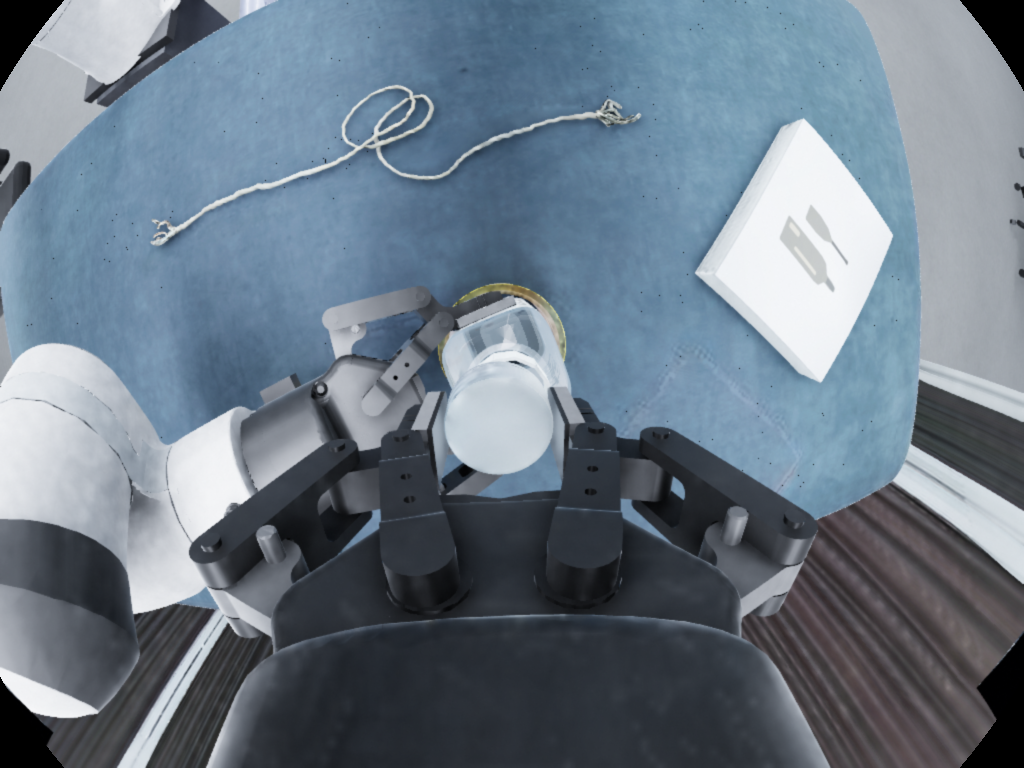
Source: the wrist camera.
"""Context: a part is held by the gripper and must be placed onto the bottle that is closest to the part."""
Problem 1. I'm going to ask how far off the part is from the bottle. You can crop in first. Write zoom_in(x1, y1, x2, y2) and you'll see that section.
zoom_in(380, 320, 590, 530)
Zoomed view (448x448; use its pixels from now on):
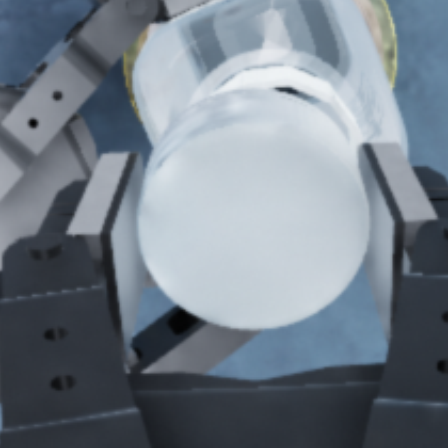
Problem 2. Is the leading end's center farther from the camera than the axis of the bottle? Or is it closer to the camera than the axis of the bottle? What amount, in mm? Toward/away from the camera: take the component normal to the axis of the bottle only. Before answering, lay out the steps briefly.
Leading end at x=252, y=191, bottle at x=276, y=168
Gap along the axis ≈ 3.1 mm
Pushed straight on, it lands at x=252, y=186
Its miss has a component of 16.6 px farther from the camera
Scale that way ≈ 5.0 px/mm
Offset = 16.6 / 5.0 = 3.3 mm
Final answer: farther, 3.3 mm
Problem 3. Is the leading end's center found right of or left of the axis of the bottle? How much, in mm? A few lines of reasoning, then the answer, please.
Leading end at x=252, y=191, bottle at x=276, y=168
Gap along the axis ≈ 3.1 mm
Pushed straight on, it lands at x=252, y=186
Its miss has a component of 24.8 px left
Scale that way ≈ 5.24 px/mm
Offset = 24.8 / 5.24 = 4.7 mm
Final answer: left, 4.7 mm
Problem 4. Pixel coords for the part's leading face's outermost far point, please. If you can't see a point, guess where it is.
x=258, y=285
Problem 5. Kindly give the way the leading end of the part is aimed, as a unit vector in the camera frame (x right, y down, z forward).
[-0.04, -0.33, 0.94]
